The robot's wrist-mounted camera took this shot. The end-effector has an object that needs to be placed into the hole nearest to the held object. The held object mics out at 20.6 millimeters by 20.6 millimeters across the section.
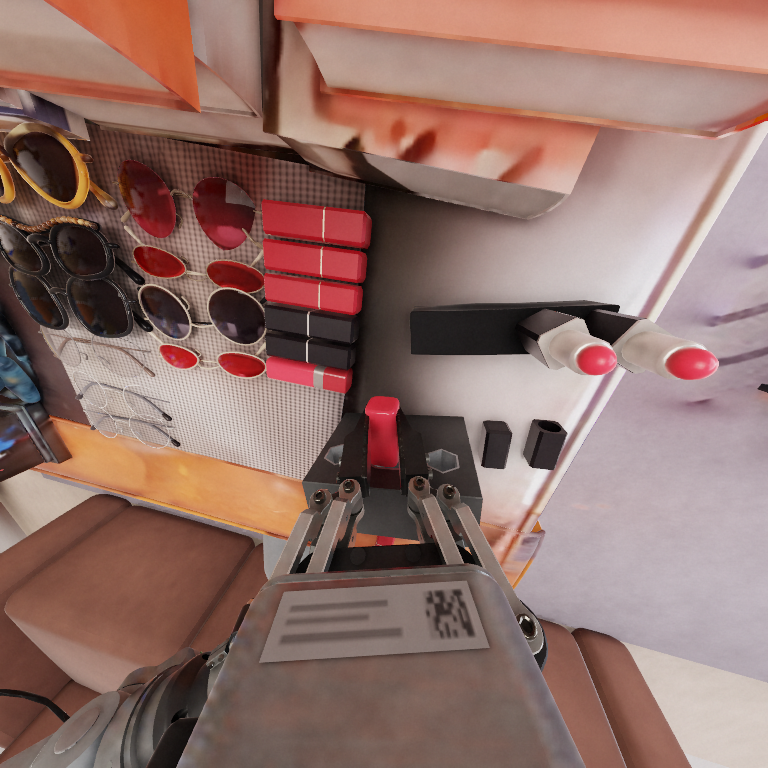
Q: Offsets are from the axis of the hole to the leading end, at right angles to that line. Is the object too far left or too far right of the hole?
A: left
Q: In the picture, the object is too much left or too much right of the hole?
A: Too much left
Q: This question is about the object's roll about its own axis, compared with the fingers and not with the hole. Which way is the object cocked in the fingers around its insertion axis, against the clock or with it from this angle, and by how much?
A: With the clock, 15°
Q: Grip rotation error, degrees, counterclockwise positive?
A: -15°
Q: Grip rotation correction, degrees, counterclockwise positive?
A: +15°
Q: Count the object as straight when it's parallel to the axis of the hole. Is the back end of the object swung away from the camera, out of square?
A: No
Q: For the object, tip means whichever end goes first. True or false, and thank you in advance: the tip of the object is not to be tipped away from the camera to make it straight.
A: True
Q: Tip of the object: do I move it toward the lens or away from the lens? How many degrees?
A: Toward the lens, 4°
